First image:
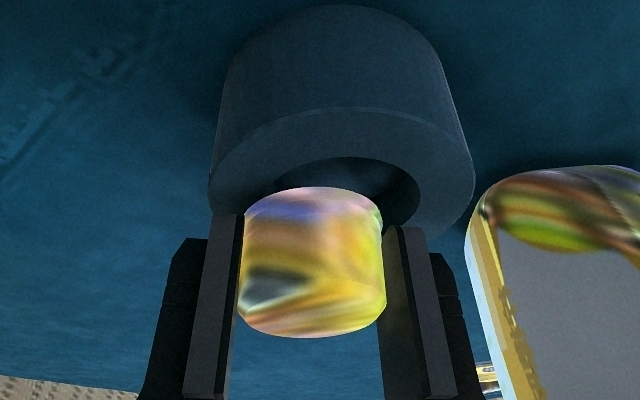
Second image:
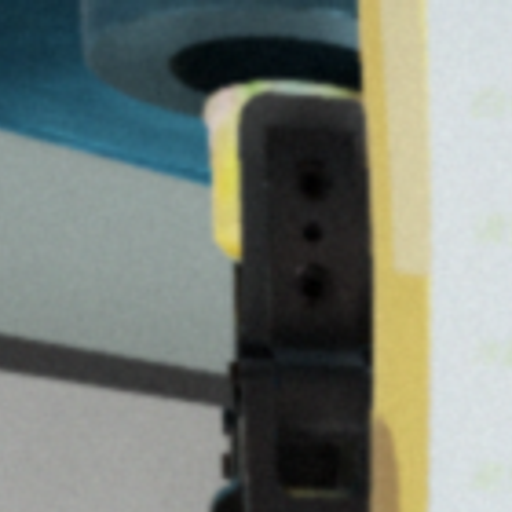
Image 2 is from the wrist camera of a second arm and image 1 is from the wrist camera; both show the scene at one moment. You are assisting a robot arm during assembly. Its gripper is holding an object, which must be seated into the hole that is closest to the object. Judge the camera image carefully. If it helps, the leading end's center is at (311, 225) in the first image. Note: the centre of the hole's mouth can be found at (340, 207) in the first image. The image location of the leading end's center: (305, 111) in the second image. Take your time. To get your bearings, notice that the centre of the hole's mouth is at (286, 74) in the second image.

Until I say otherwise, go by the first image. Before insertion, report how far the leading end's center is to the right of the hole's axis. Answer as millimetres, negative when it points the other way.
-8

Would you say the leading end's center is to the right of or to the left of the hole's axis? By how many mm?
left, 8 mm

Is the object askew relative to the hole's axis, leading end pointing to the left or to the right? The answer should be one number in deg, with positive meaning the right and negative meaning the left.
0

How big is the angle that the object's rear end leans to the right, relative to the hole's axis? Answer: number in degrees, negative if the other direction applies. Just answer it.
0

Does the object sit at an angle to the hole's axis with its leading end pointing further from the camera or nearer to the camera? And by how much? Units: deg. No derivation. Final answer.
nearer, 1°

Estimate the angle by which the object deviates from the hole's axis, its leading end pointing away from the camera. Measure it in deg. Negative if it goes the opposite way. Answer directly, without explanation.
-1

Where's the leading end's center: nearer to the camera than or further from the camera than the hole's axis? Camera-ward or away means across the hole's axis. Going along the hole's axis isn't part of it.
further
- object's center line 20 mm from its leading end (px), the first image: (313, 302)
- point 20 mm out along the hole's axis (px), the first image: (345, 280)
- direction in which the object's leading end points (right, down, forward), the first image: [-0.03, -0.82, 0.57]
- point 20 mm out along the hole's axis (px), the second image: (289, 199)
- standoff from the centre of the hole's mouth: 4 mm
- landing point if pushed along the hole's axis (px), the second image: (305, 88)
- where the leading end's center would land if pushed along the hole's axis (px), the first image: (311, 213)
